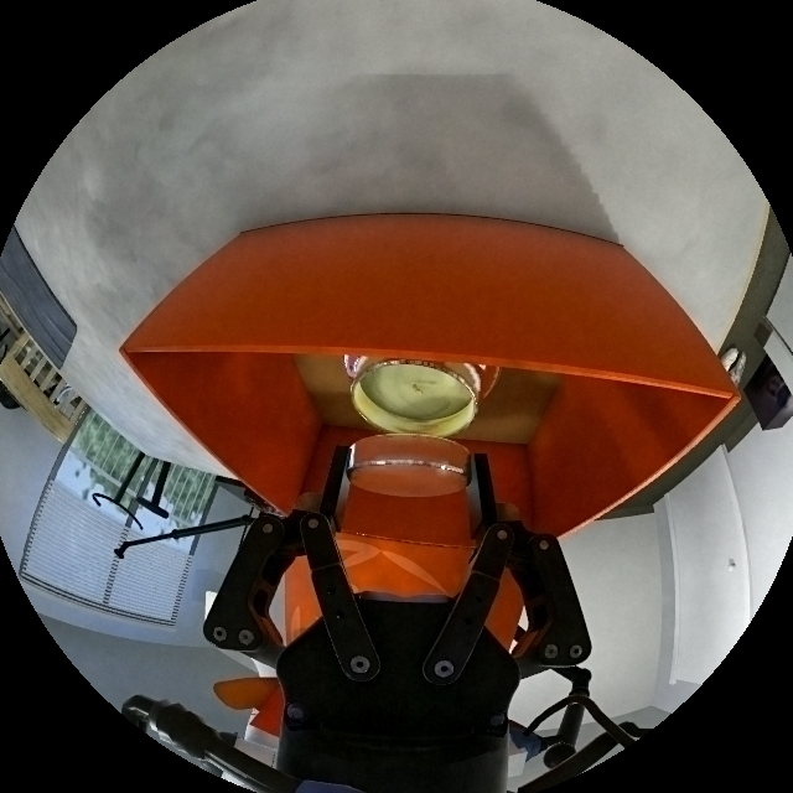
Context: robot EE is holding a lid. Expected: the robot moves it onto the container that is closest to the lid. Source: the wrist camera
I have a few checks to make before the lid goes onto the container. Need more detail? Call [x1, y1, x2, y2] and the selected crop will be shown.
[290, 300, 540, 550]
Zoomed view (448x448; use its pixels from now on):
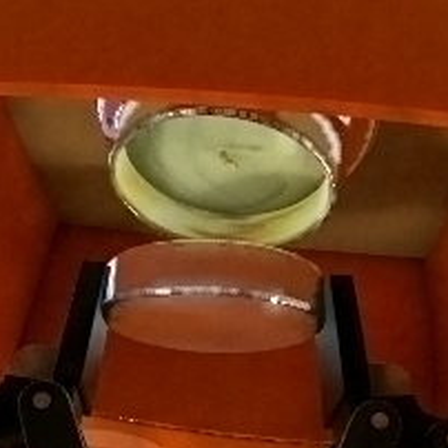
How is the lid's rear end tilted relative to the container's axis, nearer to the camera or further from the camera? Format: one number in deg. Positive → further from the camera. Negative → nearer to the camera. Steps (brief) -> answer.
If it were straight, the lid would be seen about 64° from end-on
It's seen about 70° from end-on
Its rear end leans 70 - 64 = 6° further from the camera, so its leading end points nearer to the camera
So: 6
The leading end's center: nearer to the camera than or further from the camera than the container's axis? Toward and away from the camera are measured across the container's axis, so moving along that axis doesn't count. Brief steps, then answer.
Leading end at (213, 284), container at (220, 193)
Gap along the axis ≈ 10.8 mm
Pushed straight on, it lands at (218, 252)
Its miss has a component of 57.7 px further from the camera
Scale that way ≈ 1.96 px/mm
Offset = 57.7 / 1.96 = 29.4 mm
So: further
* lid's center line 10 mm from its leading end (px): (212, 317)
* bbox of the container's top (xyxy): [106, 110, 336, 253]
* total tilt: 9°
